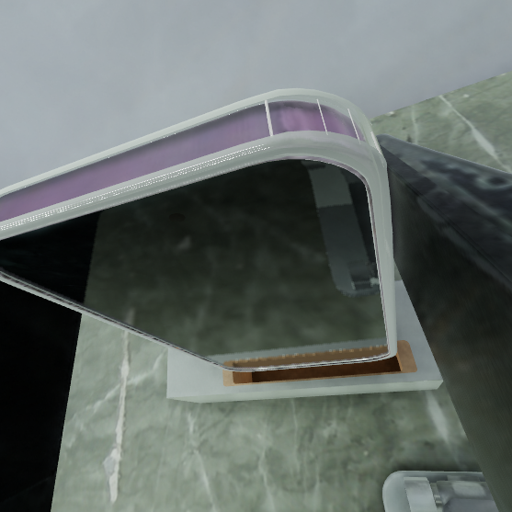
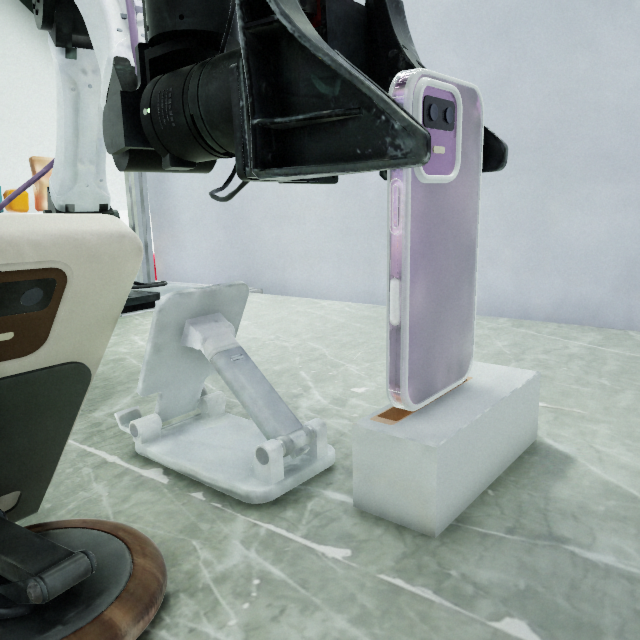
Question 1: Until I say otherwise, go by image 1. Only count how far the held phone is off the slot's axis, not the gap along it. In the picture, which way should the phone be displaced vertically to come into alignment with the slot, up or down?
Down
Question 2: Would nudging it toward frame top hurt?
Yes
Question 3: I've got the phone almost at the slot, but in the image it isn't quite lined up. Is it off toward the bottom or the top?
top
